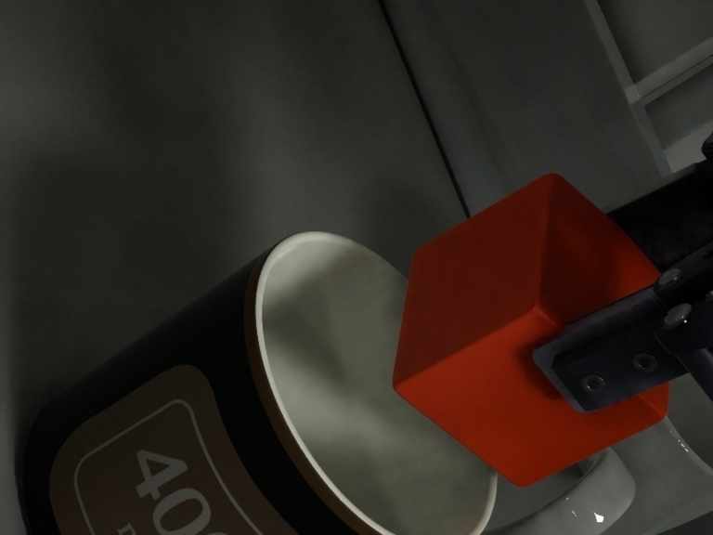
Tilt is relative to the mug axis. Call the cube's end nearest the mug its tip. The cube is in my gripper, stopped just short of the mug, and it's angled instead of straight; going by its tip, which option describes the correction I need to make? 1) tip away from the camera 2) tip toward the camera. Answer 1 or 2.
2

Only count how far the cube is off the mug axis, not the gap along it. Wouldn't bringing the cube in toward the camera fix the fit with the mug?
Yes

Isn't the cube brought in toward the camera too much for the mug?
No

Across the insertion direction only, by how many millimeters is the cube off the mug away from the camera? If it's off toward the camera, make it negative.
+26.9 mm

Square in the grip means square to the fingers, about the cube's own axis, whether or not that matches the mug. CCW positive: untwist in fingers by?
-13°

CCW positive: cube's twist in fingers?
+13°

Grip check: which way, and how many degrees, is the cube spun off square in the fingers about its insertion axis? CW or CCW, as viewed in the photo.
CCW 13°
